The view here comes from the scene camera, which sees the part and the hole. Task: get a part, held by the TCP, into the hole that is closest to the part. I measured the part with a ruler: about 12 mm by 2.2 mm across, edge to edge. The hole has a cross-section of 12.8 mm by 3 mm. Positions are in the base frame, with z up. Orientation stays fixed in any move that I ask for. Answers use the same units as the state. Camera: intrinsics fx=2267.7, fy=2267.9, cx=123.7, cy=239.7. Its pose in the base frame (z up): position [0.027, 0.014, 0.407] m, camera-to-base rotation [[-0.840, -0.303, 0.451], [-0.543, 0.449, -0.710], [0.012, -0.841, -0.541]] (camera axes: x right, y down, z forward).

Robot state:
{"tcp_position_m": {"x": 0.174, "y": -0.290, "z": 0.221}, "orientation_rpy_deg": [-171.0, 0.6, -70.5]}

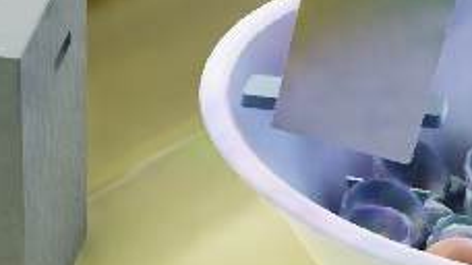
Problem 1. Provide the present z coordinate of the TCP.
0.221

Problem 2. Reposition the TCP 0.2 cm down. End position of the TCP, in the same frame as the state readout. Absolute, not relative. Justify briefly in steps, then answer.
Now at {"x": 0.174, "y": -0.290, "z": 0.221}
Move by {"x": 0.000, "y": 0.000, "z": -0.002}
x: 0.174 + 0.000 = 0.174
y: -0.290 + 0.000 = -0.290
z: 0.221 - 0.002 = 0.219
Answer: {"x": 0.174, "y": -0.290, "z": 0.219}

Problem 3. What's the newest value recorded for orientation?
[-171.0, 0.6, -70.5]
